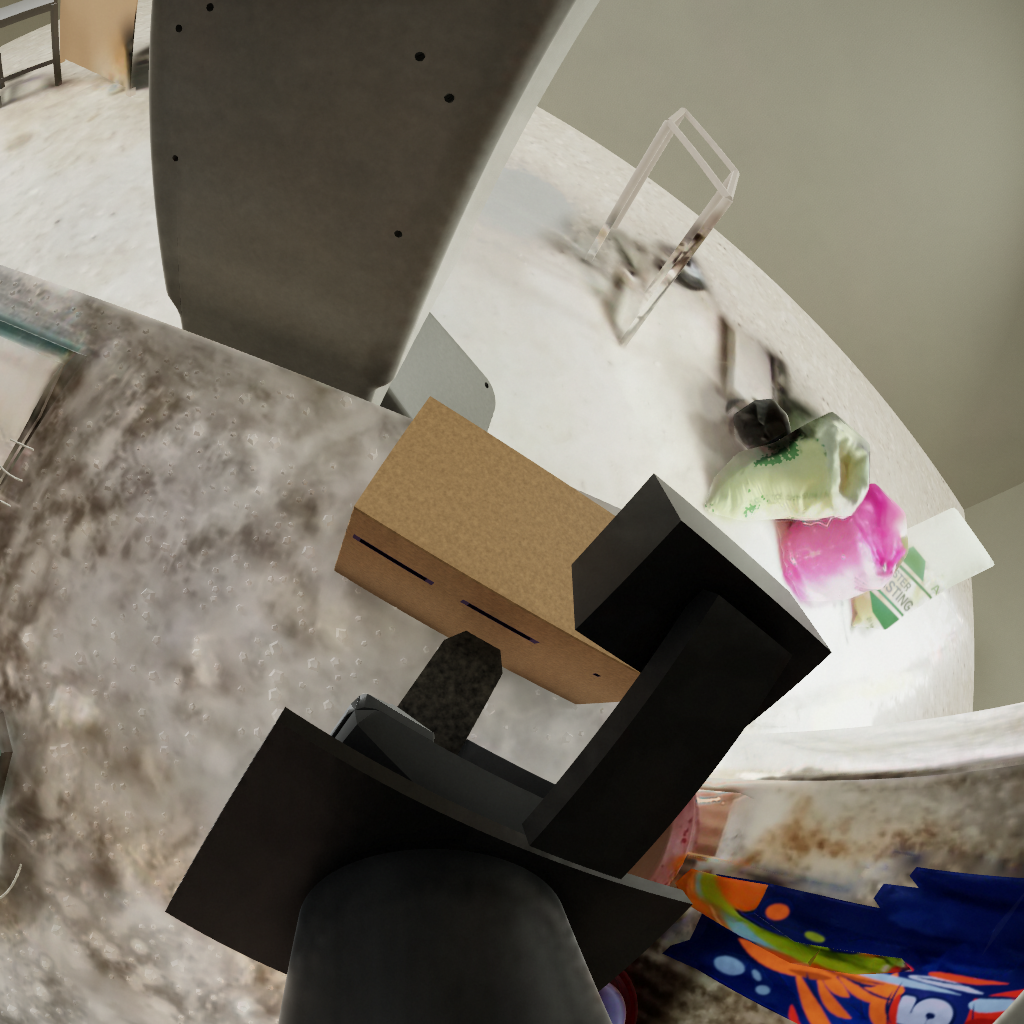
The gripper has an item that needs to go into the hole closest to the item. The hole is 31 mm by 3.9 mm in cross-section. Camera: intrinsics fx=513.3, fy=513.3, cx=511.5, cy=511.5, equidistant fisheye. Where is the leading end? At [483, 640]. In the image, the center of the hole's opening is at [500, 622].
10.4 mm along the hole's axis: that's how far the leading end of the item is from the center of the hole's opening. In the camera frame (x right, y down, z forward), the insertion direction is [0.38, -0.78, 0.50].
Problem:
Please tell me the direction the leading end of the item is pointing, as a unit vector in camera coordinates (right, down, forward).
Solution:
[0.48, -0.73, 0.48]

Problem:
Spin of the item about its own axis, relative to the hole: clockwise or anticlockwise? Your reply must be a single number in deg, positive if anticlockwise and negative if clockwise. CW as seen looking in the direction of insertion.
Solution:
19.9

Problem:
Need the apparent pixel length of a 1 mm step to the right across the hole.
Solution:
2.4

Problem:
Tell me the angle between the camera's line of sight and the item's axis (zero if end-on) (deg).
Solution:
74.9

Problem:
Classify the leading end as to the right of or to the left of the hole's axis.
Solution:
left

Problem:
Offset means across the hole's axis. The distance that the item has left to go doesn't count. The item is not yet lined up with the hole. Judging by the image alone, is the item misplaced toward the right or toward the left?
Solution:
Toward the left

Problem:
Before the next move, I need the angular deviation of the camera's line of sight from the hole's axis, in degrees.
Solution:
72.0

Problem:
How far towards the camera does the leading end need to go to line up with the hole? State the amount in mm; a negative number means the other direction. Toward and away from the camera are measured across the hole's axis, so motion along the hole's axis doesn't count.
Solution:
-0.5

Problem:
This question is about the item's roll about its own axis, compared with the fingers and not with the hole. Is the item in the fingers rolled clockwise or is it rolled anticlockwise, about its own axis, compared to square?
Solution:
anticlockwise

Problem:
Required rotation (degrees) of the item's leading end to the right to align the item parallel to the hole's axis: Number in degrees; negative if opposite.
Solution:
-6.4

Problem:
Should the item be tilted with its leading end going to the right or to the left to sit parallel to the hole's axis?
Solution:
left

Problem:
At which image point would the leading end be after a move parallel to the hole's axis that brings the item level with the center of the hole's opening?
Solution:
[493, 619]
